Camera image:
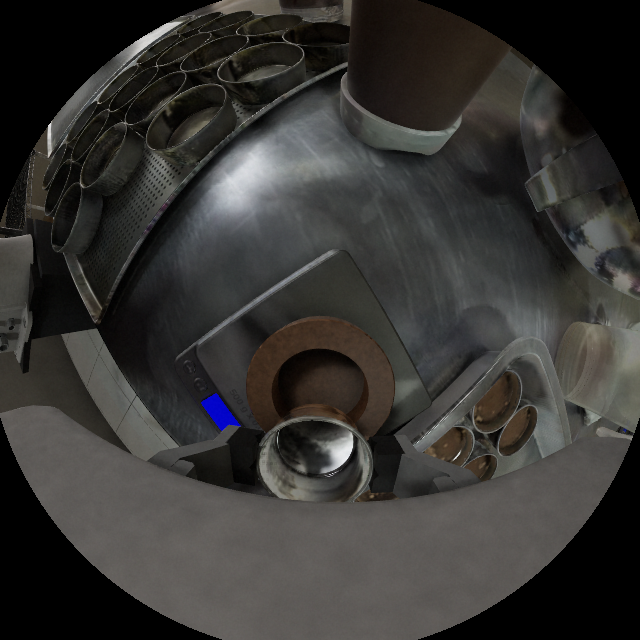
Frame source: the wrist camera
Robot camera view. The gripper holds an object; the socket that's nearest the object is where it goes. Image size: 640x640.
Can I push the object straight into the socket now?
No. Tilt the object's back end 10 degrees to the far side, pivoting on its leading end. Move the object 21 mm to the near side. Then push it straight in.
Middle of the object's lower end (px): [315, 443]
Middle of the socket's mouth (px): [319, 396]
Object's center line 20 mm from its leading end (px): [314, 465]
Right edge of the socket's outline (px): [368, 398]
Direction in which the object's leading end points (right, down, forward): [0.01, 0.09, 1.00]
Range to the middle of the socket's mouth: 10.2 cm
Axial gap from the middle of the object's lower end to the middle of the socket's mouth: 6 mm
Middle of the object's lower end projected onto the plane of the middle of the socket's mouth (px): [316, 436]
